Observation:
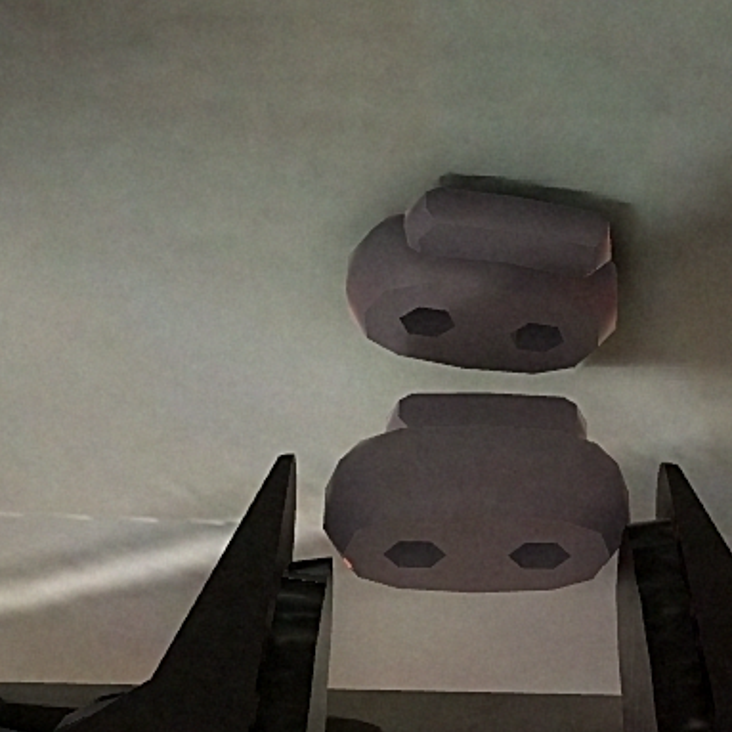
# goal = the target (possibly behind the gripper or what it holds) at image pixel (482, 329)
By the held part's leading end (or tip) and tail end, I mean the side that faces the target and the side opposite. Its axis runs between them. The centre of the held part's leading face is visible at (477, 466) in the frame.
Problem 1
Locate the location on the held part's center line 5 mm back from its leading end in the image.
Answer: (477, 527)
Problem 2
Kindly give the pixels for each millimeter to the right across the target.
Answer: 12.5
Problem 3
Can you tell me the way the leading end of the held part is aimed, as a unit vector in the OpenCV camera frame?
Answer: [-0.01, -0.76, 0.65]
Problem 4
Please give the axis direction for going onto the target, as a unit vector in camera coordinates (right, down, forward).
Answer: [0.00, -0.77, 0.64]
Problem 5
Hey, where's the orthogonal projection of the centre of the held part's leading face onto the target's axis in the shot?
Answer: (480, 479)
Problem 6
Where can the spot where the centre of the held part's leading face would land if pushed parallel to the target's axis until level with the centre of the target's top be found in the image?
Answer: (480, 315)
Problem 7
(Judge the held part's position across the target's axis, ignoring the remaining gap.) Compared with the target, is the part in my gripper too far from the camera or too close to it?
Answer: It's too close to the camera.
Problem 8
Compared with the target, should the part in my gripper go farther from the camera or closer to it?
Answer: It should go farther from the camera.
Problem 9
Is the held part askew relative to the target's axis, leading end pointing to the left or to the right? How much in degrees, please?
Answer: 1 degree left
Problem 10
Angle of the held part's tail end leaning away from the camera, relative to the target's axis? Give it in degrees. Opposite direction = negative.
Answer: -1
